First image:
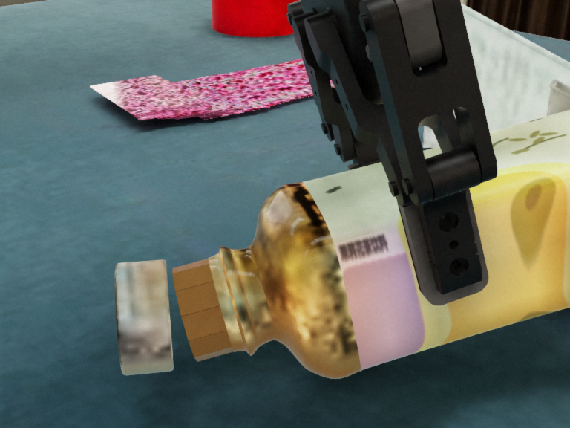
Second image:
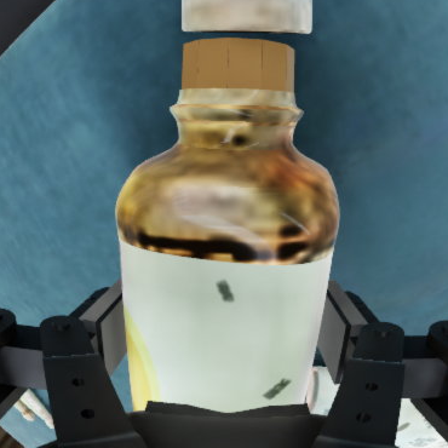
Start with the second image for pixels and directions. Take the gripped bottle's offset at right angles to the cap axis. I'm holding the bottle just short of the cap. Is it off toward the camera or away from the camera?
It's off toward the camera.

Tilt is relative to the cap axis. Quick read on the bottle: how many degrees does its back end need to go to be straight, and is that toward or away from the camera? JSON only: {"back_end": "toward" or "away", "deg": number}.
{"back_end": "away", "deg": 12.0}

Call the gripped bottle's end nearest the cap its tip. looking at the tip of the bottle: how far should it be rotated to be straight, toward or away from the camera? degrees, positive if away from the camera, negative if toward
-12.0°

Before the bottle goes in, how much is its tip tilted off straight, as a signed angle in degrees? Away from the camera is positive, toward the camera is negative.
+12.0°

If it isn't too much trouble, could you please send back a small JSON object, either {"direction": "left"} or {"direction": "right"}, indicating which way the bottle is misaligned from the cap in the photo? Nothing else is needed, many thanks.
{"direction": "left"}

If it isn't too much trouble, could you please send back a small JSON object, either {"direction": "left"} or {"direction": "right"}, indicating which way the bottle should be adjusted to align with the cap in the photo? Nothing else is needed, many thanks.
{"direction": "right"}

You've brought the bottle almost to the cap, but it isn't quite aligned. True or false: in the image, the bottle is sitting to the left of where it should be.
True
